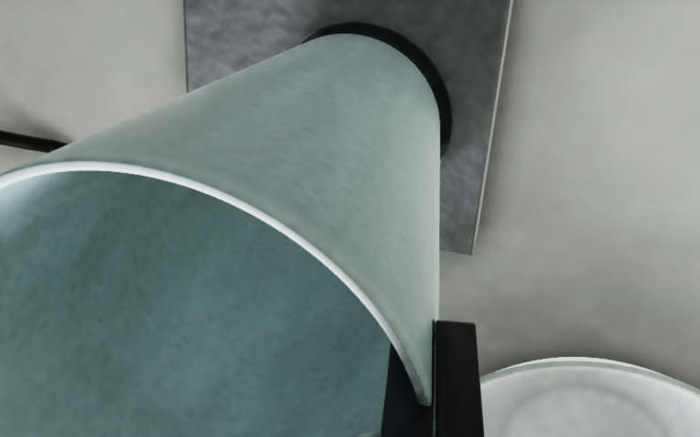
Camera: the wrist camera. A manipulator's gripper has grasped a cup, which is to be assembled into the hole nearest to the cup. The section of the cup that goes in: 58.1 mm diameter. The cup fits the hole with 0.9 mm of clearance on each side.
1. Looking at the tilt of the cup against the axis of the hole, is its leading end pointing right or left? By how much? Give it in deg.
left, 1 degree

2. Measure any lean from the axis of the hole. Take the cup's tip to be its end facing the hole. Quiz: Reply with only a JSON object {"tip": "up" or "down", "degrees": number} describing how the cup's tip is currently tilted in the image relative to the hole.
{"tip": "up", "degrees": 5}

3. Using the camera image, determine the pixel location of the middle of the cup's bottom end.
[351, 120]

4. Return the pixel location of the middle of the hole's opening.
[357, 118]

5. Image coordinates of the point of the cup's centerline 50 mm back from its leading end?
[305, 191]

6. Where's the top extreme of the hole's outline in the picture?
[358, 22]

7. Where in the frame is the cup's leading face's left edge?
[268, 115]

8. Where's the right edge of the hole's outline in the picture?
[451, 125]

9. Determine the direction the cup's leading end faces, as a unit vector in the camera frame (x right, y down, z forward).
[0.24, -0.48, 0.85]

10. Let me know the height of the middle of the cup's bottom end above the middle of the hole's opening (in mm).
3.7 mm

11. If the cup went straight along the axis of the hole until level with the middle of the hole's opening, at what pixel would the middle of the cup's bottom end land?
[354, 117]

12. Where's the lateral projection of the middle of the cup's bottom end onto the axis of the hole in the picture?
[354, 121]

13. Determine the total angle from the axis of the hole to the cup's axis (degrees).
5 degrees
